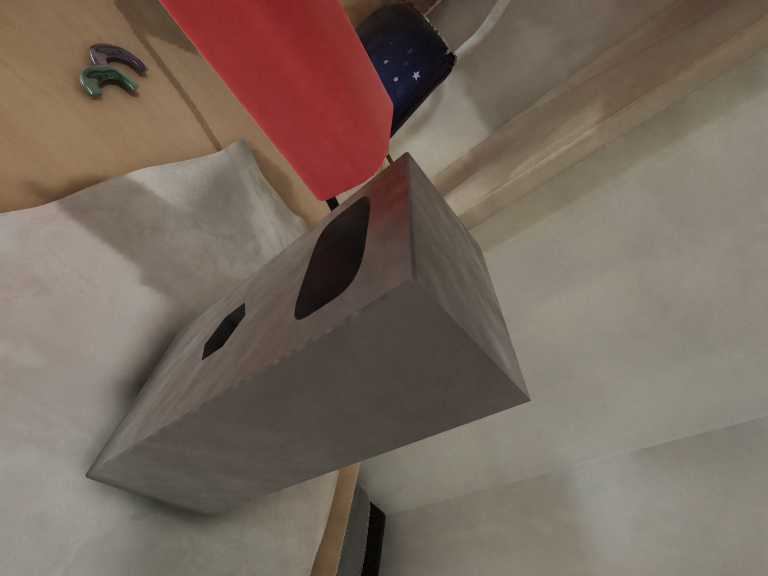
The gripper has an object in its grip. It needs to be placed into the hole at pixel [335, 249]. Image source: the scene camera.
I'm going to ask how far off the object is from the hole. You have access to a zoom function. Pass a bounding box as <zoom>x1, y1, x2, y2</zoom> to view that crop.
<zoom>110, 0, 530, 420</zoom>
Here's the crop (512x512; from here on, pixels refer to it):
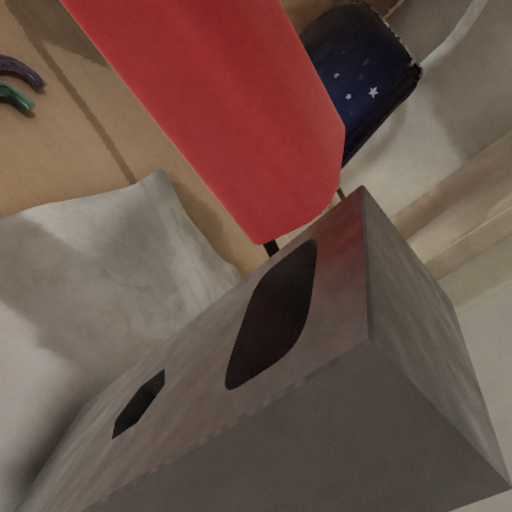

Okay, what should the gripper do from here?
Tilt the object's rear end 6 deg to the left and 10 deg further from the camera, pivoting on its leading end. Turn it 7 deg anticlockwise, as seen from its rear end. Move the object 21.9 mm to the left and 13.0 mm nearer to the camera. Then guide it straight in.
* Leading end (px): x=301, y=177
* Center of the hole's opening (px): x=275, y=303
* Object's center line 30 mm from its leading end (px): x=205, y=27
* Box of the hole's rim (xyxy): [225, 238, 317, 388]
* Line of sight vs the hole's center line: 72 deg
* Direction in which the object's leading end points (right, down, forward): [0.49, 0.60, 0.63]
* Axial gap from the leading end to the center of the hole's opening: 11.7 mm
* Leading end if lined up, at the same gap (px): x=232, y=263
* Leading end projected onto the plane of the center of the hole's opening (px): x=335, y=219
